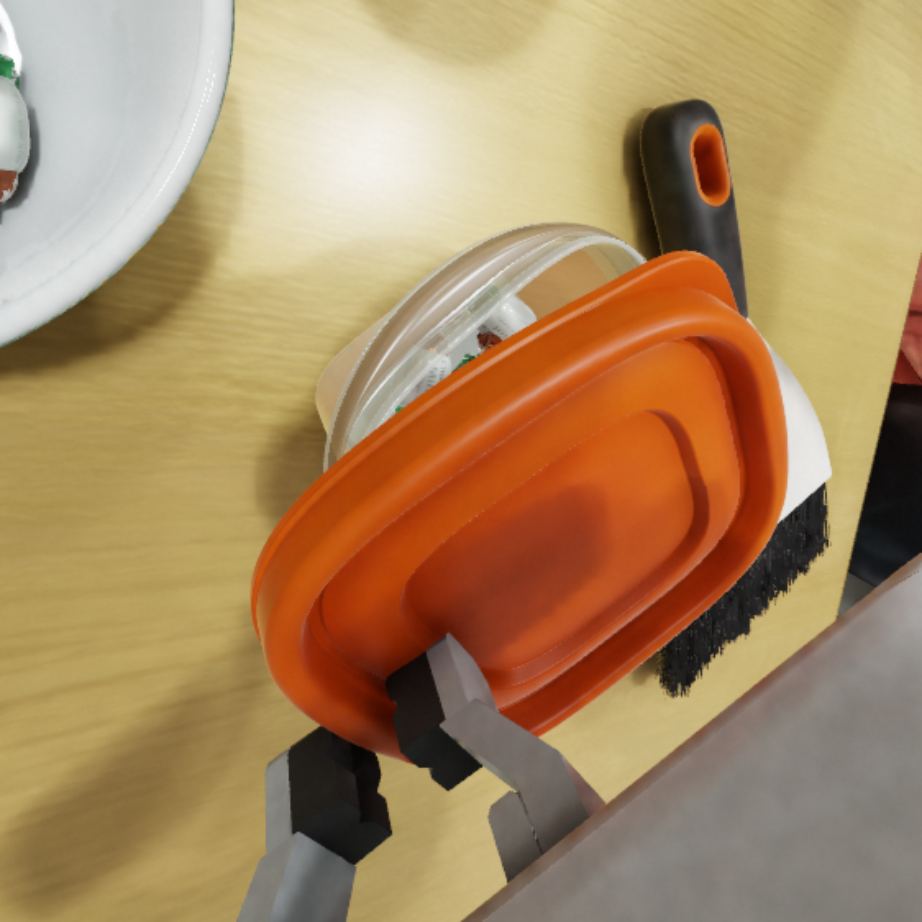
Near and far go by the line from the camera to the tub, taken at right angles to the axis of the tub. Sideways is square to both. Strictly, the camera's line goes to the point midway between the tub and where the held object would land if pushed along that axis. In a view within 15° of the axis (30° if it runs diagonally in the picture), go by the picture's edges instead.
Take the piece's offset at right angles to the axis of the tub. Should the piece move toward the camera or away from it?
away
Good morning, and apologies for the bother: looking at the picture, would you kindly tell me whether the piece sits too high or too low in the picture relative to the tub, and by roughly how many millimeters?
Too low, by 15 mm
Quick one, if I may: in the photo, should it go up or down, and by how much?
Up, 15 mm
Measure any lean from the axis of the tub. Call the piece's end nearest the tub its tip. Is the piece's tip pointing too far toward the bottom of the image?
No
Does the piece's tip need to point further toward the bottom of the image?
Yes
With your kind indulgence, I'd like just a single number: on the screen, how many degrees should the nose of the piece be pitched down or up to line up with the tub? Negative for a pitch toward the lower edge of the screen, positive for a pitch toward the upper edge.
-18°
